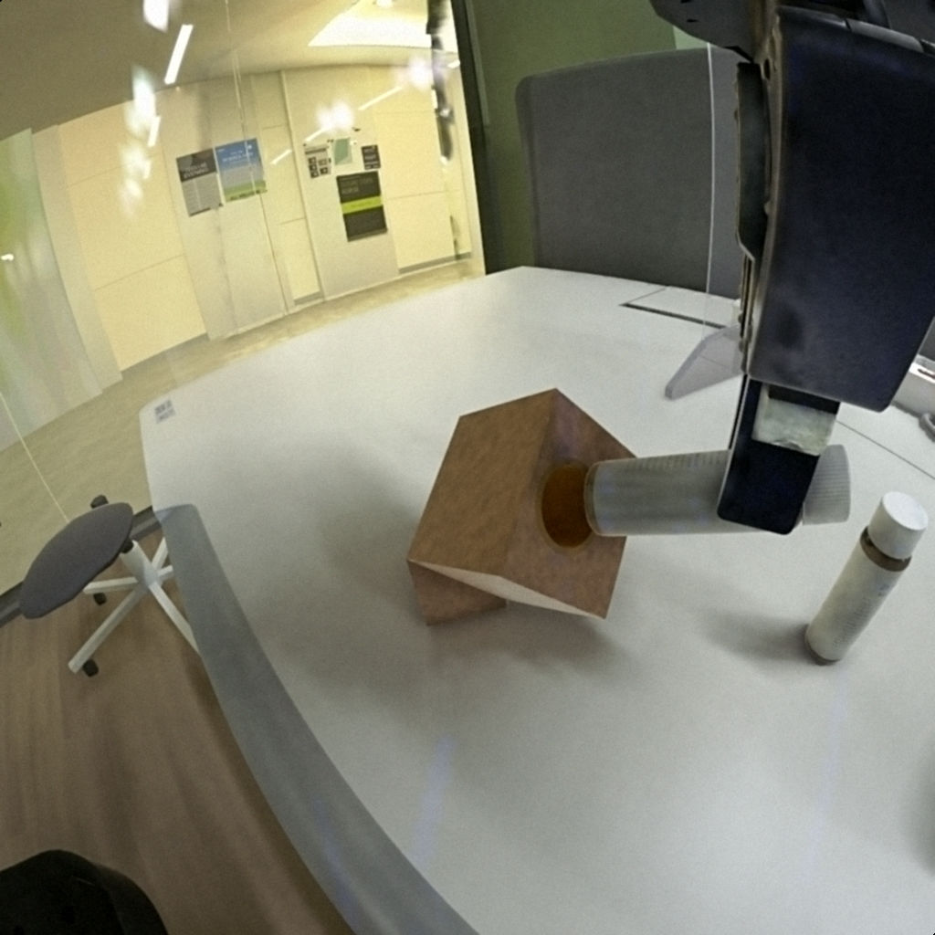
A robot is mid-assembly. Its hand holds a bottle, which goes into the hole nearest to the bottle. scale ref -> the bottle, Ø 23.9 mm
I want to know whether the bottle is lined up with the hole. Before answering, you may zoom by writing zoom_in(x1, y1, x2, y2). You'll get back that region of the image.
zoom_in(420, 290, 920, 790)
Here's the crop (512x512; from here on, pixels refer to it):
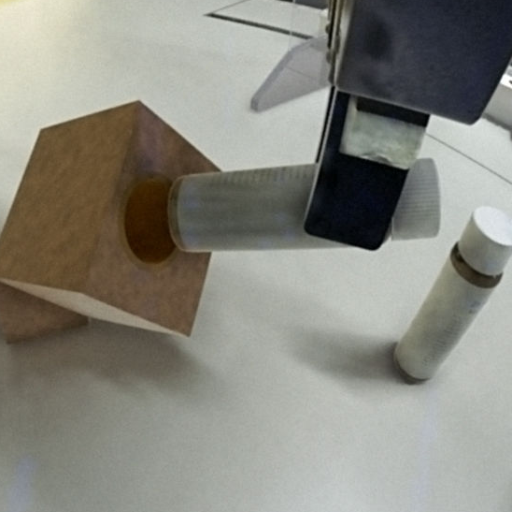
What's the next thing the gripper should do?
Swing the bottle's rear end 15.7 degrees closer to the camera, pivoting on its leading end. Move the bottle 2 mm down in the image and 6 mm closer to the camera. Then guide it straight in.
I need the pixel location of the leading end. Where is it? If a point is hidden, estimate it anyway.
(181, 213)
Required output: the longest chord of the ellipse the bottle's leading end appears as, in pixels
74 px
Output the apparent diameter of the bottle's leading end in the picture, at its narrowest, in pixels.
29 px
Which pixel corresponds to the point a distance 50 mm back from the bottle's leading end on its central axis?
(341, 204)
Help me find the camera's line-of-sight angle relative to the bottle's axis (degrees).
67.1 degrees
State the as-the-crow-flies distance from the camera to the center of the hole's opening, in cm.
14.7 cm
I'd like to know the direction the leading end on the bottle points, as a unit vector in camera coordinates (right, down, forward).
[-0.77, 0.08, 0.63]
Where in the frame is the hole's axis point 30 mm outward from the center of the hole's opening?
(235, 219)
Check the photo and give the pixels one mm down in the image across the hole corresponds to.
3.2
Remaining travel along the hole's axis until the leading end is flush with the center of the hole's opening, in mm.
6 mm
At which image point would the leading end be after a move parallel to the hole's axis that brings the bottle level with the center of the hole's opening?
(166, 214)
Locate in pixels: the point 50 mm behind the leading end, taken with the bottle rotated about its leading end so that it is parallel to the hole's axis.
(331, 206)
